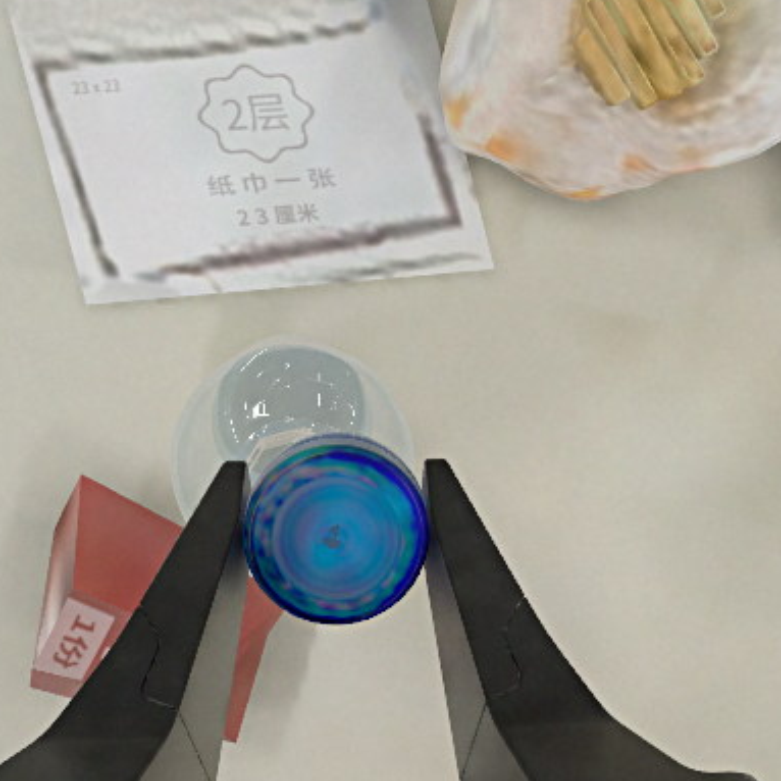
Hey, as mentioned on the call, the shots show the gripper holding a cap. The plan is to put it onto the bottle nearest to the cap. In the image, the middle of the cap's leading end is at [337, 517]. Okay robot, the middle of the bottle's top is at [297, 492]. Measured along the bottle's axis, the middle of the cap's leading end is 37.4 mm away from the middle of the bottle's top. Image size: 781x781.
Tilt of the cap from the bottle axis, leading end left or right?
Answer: Right
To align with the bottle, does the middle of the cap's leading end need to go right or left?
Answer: Left
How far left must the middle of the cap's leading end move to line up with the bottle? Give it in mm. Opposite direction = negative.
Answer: 7
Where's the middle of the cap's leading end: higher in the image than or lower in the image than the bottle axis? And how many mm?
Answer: Higher, 3 mm
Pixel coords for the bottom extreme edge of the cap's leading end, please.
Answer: [338, 600]
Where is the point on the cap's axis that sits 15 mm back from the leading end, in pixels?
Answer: [336, 538]
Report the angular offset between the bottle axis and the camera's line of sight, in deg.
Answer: 12 degrees
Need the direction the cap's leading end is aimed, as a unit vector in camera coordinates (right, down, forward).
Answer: [-0.08, -0.17, 0.98]
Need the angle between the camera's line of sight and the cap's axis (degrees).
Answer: 14 degrees
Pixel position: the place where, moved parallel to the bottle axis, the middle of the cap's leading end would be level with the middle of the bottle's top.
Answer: [327, 478]
